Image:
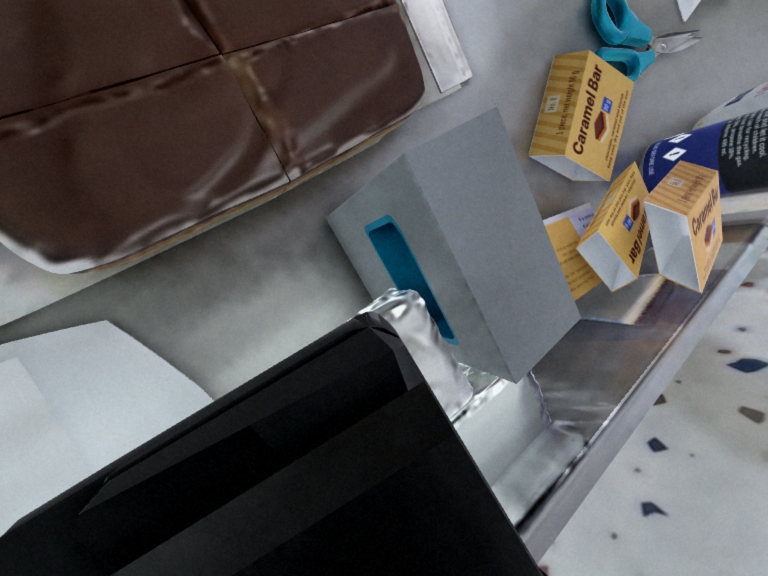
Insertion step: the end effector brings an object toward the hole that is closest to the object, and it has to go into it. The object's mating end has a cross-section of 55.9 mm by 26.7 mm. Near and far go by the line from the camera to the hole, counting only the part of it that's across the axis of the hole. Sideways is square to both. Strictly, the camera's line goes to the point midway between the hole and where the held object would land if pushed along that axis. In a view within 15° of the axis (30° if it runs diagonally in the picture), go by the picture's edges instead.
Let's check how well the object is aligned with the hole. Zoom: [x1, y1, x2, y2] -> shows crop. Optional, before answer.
[230, 130, 650, 550]
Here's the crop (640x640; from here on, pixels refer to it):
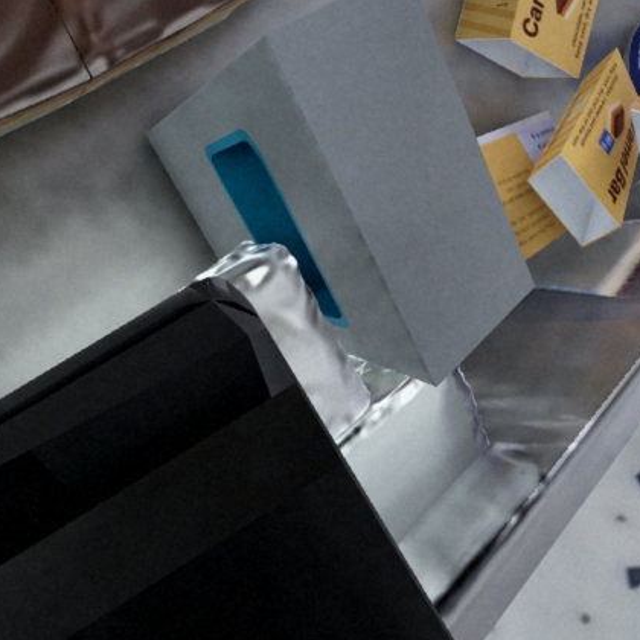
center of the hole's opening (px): [273, 234]
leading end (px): [313, 316]
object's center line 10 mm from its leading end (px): [288, 336]
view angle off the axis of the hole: 65°
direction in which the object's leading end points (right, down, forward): [0.78, -0.55, 0.31]
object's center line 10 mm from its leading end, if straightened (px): [288, 336]
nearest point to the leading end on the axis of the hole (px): [261, 243]
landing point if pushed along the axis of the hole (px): [325, 306]

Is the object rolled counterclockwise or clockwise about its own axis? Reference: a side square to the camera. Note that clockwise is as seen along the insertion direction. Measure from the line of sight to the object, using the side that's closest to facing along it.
clockwise

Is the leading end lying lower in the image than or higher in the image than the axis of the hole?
lower

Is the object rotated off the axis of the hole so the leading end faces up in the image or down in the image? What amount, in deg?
0°

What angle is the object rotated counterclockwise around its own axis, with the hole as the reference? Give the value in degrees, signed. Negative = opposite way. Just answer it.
-1

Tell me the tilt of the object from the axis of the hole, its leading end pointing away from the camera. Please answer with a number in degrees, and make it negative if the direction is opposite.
-2
